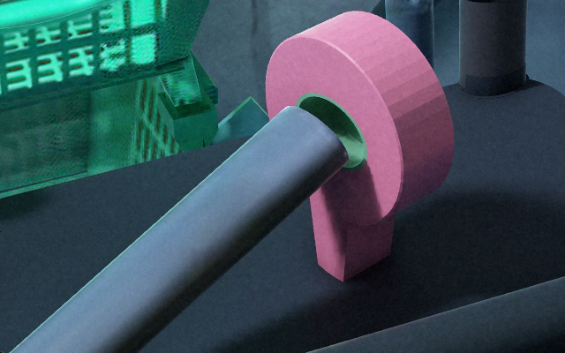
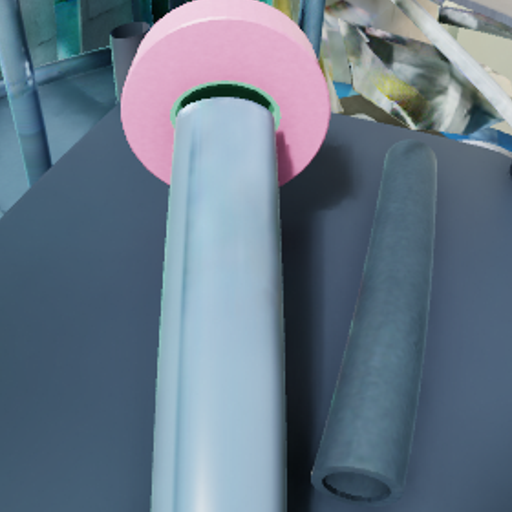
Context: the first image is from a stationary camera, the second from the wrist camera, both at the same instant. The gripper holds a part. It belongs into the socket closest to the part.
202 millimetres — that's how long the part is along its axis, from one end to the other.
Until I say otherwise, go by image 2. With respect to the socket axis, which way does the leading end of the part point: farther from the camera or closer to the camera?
Closer
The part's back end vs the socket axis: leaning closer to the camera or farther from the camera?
Farther
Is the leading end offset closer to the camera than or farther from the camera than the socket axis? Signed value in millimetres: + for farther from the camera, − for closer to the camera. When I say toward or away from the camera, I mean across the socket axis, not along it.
-2
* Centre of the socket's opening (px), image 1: (330, 132)
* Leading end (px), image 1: (316, 134)
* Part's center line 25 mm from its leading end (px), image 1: (266, 179)
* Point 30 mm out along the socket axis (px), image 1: (266, 164)
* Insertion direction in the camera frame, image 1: [0.76, -0.39, 0.52]
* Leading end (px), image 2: (225, 121)
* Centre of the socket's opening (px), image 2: (225, 117)
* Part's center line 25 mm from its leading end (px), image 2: (224, 182)
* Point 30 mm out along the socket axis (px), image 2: (225, 165)
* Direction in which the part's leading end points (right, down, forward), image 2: [0.02, -0.87, 0.49]
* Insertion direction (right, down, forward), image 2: [0.01, -0.67, 0.74]
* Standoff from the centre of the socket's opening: 7 mm
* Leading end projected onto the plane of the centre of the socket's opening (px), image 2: (225, 112)
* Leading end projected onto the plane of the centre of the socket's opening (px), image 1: (330, 127)
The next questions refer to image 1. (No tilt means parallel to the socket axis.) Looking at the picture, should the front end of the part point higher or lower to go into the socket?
lower
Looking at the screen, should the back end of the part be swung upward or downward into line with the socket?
upward
